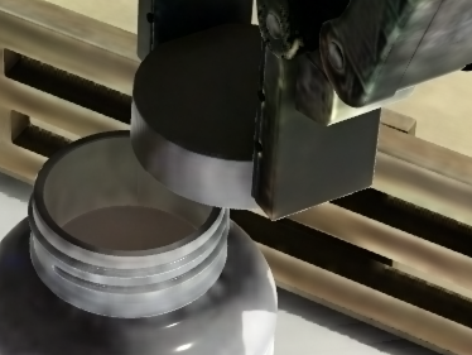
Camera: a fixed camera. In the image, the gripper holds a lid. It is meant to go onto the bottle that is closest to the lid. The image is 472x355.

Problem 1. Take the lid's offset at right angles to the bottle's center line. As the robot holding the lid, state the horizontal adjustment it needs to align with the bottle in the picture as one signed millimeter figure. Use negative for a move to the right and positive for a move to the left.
+19.7 mm
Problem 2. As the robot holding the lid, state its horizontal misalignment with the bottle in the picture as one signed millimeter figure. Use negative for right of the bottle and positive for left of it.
-19.7 mm
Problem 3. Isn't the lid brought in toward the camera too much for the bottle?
No
